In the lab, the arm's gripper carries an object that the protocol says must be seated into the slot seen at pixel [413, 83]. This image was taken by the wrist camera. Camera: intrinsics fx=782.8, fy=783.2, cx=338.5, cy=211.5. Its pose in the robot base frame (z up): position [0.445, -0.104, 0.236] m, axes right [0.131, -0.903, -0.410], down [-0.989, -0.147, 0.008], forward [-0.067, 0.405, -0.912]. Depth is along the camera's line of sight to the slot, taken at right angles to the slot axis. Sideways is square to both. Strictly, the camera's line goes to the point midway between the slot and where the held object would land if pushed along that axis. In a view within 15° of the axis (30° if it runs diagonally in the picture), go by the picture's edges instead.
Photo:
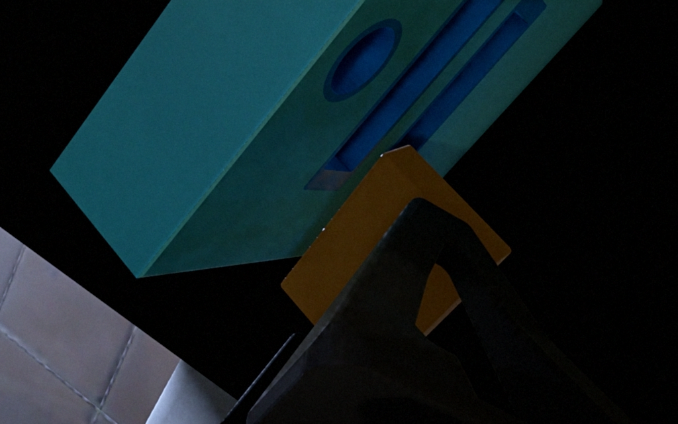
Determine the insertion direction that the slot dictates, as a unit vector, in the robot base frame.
[0.58, 0.81, 0.00]
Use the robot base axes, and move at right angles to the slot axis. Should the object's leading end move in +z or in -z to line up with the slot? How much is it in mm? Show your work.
Move right ≈ 32.7 mm, along [0.79, -0.57, -0.22]
Move away from the camera ≈ -22.8 mm, along [-0.18, 0.13, -0.98]
z: 32.7 × -0.22 + -22.8 × -0.98 = 15.2 mm
=> +z, 15.2 mm
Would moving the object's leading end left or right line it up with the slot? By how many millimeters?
Right, 32.7 mm
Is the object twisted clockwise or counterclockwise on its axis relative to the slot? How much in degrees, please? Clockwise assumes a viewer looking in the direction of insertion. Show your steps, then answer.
Across its leading end, its midline runs from (293, 277) to (396, 147)
Matched to the slot, that would run from (279, 283) to (408, 145)
So it's rolled about 16° counterclockwise
=> Counterclockwise, 16 deg
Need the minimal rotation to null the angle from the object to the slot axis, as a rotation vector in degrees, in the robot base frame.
[-2, 1, 2]
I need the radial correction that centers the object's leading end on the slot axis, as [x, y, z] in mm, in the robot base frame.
[30.0, -21.5, 15.1]
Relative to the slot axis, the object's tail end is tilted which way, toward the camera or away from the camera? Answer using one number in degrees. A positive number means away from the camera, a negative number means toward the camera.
3
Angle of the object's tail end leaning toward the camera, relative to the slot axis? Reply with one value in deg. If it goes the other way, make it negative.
-3
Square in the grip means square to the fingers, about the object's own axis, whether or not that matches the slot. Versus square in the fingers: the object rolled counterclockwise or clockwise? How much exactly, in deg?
0 deg
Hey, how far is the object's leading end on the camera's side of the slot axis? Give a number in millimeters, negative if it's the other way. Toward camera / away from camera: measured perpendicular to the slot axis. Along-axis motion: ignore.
-22.8
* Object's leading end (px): (341, 217)
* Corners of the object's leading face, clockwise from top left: (382, 152), (410, 142), (307, 270), (278, 285)
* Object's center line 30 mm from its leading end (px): (425, 309)
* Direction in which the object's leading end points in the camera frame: [-0.65, -0.72, 0.24]
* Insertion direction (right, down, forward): [-0.66, -0.70, 0.29]
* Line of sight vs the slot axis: 70 deg
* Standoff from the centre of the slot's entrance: 3.1 mm
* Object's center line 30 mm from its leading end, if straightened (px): (426, 307)
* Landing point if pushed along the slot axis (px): (333, 208)
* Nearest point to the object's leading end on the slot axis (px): (423, 93)
